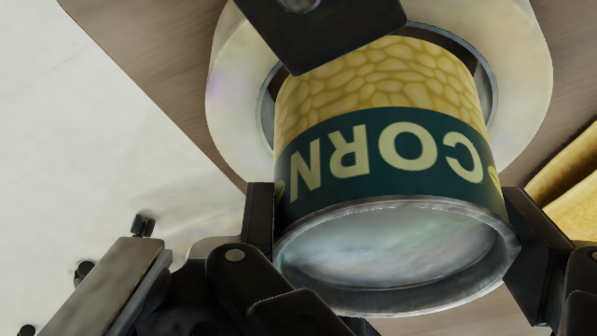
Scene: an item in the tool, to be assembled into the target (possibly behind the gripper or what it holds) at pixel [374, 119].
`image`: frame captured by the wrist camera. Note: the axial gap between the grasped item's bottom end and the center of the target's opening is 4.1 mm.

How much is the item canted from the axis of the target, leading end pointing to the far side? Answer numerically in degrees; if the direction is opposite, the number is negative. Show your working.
If it were straight, the item would be seen about 44° from end-on
It's seen about 48° from end-on
Its back end leans 48 - 44 = 4° to the far side, so its leading end points to the near side
Answer: -4

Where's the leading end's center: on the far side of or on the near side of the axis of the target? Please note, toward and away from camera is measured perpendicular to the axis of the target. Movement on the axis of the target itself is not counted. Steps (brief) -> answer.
Leading end at [374, 110], target at [374, 119]
Gap along the axis ≈ 4.1 mm
Pushed straight in, it lands at [373, 102]
Its miss has a component of 17.2 px to the near side
Scale that way ≈ 2.17 px/mm
Offset = 17.2 / 2.17 = 7.9 mm
Answer: Near side

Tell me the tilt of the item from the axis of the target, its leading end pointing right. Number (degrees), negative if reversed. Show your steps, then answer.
Leading end at [374, 110]
50 mm back along its center line: [388, 249]
If it were straight, that would be at [389, 242]
The difference has a component of 1.7 px left
At about 3.78 px/mm, that's 1.7 / 3.78 = 0.4 mm
Its back end leans asin(0.4 / 50) = 0° that way
Answer: 0
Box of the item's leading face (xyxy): [275, 34, 476, 169]
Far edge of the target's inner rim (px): [382, 189]
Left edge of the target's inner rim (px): [262, 133]
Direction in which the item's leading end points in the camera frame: [0.00, -0.80, 0.59]
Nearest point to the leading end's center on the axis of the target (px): [375, 127]
